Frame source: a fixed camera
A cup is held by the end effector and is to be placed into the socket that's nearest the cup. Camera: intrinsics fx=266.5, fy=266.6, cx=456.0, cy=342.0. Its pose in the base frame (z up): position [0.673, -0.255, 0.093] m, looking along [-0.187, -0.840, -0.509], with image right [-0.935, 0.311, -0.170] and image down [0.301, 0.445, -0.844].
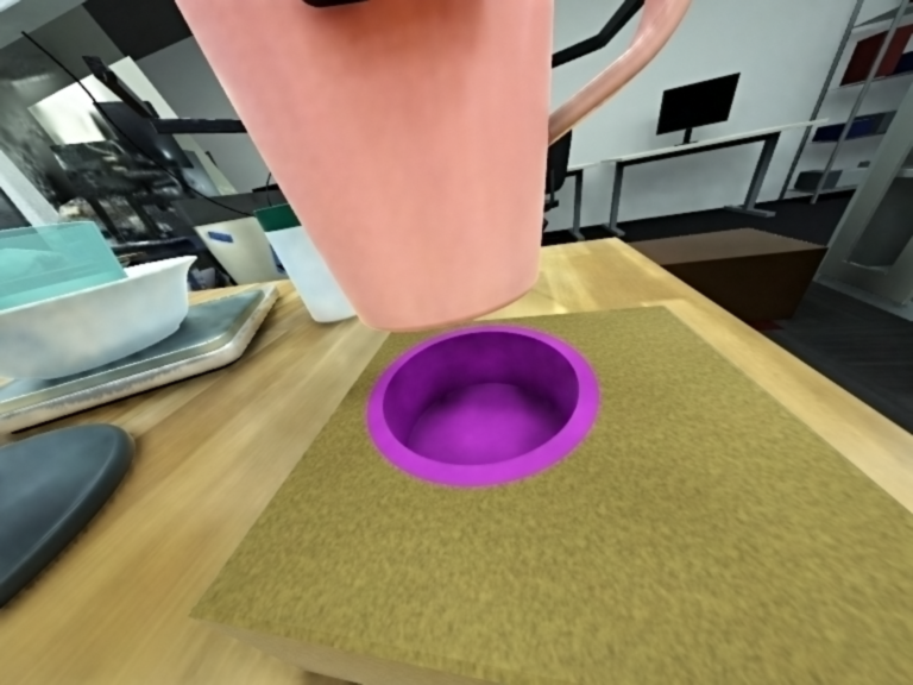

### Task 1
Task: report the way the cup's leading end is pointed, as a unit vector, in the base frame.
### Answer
[-0.02, 0.10, -1.00]
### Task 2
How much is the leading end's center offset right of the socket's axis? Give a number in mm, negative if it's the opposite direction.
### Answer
-3.4
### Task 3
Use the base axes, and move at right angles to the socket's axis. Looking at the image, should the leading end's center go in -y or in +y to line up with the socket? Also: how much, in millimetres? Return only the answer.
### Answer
+y, 5.2 mm
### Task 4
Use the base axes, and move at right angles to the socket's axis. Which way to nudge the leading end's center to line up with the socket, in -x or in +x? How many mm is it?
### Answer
-x, 2.2 mm
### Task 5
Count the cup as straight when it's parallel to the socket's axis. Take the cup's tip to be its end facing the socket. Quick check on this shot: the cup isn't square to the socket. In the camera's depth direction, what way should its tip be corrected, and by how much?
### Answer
Away from the camera, 5.1°
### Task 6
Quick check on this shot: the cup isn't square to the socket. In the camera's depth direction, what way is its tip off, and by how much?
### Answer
Toward the camera, 5.1°
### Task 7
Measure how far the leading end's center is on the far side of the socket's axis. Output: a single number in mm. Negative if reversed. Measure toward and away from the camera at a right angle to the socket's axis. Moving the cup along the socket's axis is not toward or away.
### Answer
+4.5
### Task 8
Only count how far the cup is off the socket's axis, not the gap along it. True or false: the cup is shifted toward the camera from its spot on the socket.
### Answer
False
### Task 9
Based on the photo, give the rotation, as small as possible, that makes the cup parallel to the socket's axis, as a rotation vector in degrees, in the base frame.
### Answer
[-6, -1, 0]
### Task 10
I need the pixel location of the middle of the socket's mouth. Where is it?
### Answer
[475, 378]
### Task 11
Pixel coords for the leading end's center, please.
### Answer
[448, 295]
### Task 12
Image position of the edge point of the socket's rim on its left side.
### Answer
[384, 395]
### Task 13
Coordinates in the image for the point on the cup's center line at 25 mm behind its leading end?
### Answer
[423, 193]
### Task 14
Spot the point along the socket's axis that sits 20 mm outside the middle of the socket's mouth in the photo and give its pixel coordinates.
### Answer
[466, 321]
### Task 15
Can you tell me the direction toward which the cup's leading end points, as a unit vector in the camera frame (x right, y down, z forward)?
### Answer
[0.22, 0.88, 0.43]
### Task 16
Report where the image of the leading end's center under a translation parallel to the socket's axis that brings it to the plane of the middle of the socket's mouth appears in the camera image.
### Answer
[463, 372]
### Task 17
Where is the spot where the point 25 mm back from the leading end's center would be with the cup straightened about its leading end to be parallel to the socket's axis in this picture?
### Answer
[427, 191]
